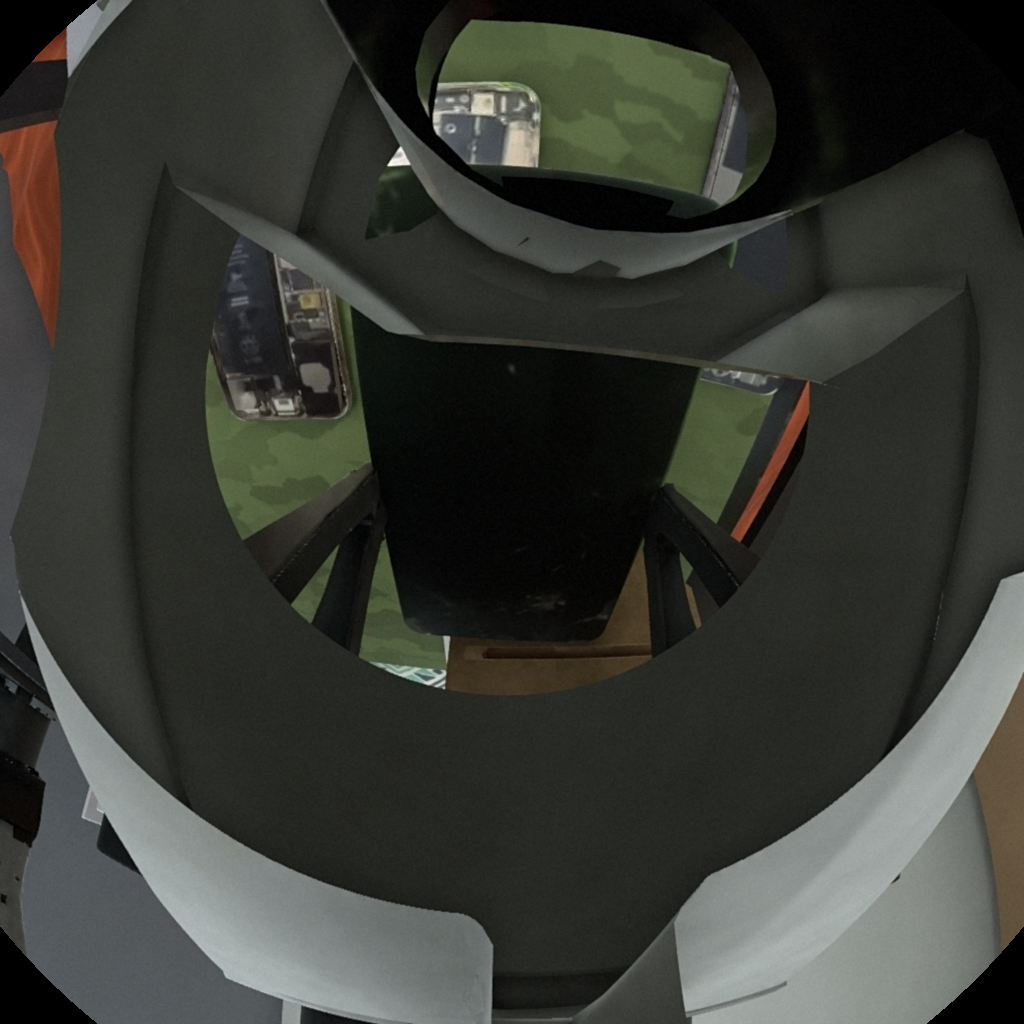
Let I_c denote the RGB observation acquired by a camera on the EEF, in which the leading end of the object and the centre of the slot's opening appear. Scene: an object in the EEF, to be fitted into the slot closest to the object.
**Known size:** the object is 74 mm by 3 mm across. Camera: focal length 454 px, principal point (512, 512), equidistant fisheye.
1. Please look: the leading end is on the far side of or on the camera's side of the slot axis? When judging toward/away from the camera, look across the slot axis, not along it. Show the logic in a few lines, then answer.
Leading end at (503, 637), slot at (582, 652)
Gap along the axis ≈ 2.8 mm
Pushed straight in, it lands at (503, 641)
Its miss has a component of 5.8 px away from the camera
Scale that way ≈ 2.27 px/mm
Offset = 5.8 / 2.27 = 2.6 mm
=> far side

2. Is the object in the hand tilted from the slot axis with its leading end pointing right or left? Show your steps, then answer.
Leading end at (503, 637)
50 mm back along its center line: (511, 553)
If it were straight, that would be at (497, 552)
The difference has a component of 14.1 px right
At about 3.4 px/mm, that's 14.1 / 3.4 = 4.1 mm
Its tail end leans asin(4.1 / 50) = 5° that way, so its leading end points left
=> left
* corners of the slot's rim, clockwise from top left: (483, 647), (676, 642), (678, 653), (482, 658)
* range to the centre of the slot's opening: 17.6 cm
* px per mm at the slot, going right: 2.6
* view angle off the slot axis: 29°
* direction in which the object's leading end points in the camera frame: [-0.06, 0.71, 0.70]
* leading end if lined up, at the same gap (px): (583, 649)
